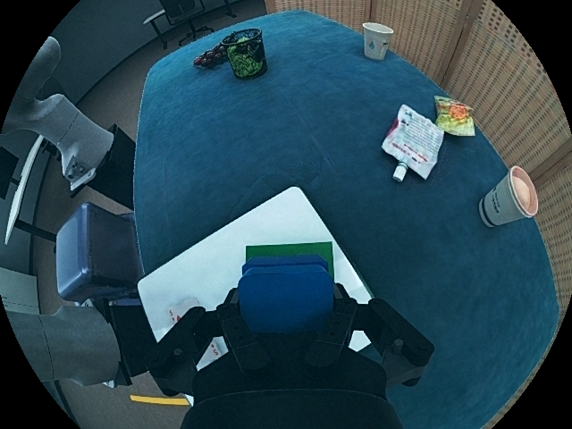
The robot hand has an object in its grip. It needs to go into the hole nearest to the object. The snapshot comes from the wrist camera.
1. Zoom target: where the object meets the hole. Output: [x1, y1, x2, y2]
[220, 190, 360, 330]
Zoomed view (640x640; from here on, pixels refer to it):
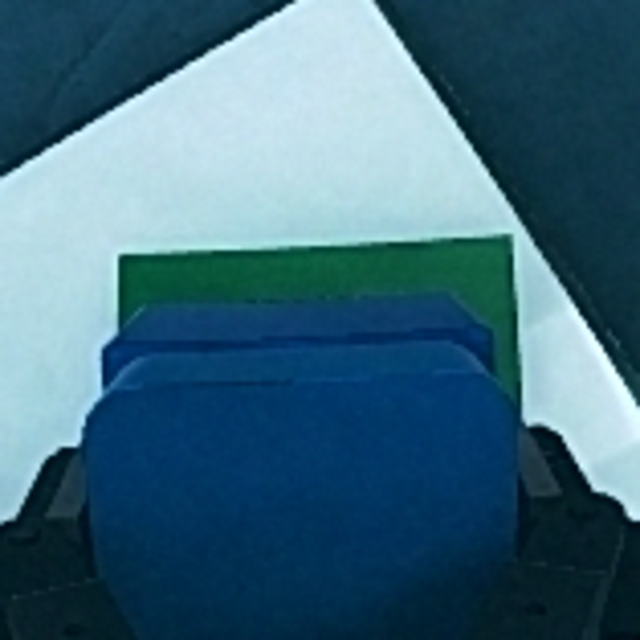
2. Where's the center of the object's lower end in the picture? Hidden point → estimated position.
[304, 451]
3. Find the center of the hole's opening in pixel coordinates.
[313, 448]
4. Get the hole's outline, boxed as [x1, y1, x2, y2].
[166, 291, 470, 592]
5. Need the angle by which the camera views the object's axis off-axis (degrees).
19
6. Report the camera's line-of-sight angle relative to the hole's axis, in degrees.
7
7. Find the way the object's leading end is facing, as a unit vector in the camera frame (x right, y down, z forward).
[0.00, 0.03, 1.00]
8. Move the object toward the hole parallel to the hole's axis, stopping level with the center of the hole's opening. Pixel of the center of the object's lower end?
[314, 449]
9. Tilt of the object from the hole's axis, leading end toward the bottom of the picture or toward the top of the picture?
Up
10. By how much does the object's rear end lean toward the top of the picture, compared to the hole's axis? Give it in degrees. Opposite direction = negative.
-17
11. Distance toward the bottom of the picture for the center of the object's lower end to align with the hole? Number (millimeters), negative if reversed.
-0.3
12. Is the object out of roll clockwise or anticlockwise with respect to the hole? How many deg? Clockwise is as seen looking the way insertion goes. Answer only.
0°
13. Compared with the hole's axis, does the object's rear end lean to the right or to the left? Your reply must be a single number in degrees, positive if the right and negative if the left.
+7
